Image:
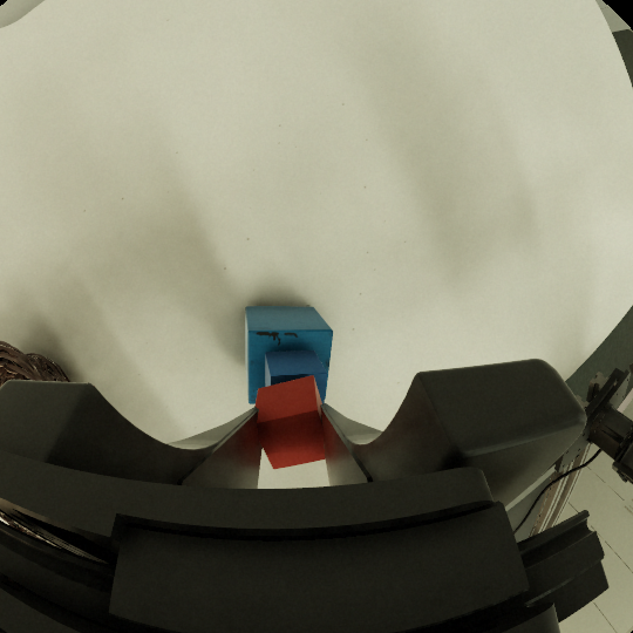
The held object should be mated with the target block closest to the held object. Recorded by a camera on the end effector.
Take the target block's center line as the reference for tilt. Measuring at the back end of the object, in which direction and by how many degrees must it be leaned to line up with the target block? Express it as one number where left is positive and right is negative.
-10°

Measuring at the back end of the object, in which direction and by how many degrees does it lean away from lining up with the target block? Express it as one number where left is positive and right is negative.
+10°

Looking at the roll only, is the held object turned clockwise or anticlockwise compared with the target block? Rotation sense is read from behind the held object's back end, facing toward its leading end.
Anticlockwise

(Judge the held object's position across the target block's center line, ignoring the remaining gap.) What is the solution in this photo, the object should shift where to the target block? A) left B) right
B

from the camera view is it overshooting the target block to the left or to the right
to the left

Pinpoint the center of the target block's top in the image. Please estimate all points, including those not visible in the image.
[298, 398]

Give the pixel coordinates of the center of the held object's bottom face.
[293, 404]

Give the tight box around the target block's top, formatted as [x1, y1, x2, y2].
[270, 372, 328, 423]

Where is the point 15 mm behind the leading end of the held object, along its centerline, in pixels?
[293, 423]

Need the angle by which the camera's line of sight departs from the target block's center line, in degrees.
35

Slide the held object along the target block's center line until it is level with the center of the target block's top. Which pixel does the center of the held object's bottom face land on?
[292, 399]
